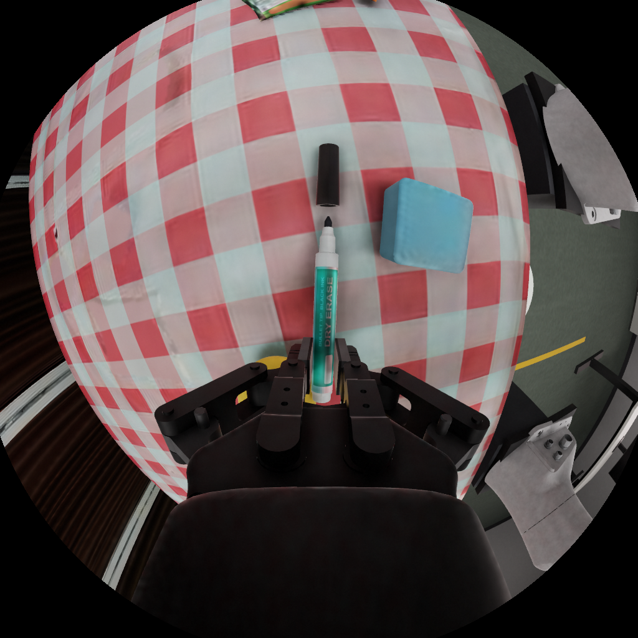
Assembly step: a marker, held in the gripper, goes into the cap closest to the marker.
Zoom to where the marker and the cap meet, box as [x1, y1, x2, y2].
[290, 180, 390, 280]
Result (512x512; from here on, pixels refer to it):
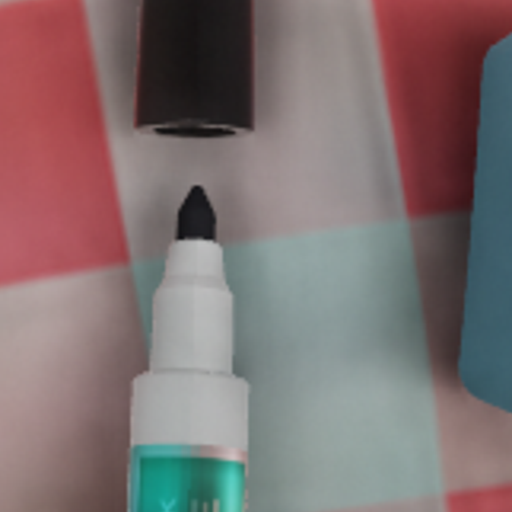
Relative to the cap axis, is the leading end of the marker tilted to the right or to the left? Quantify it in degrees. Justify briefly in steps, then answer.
Leading end at (197, 186)
30 mm back along its center line: (190, 408)
If it were straight, that would be at (191, 409)
The difference has a component of 1.5 px to the left
At about 7.61 px/mm, that's 1.5 / 7.61 = 0.2 mm
Its tail end leans asin(0.2 / 30) = 0° that way
Final answer: 0°
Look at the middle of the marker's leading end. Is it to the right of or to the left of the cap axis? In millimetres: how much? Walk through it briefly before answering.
Leading end at (197, 186), cap at (194, 131)
Gap along the axis ≈ 7.8 mm
Pushed straight in, it lands at (198, 129)
Its miss has a component of 4.2 px to the right
Scale that way ≈ 7.57 px/mm
Offset = 4.2 / 7.57 = 0.6 mm
Final answer: right, 0.6 mm
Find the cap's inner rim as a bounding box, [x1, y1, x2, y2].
[153, 126, 235, 136]
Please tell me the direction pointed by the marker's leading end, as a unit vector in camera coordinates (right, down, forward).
[0.04, -0.99, -0.11]
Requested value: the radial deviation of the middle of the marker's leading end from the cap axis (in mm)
2.6 mm
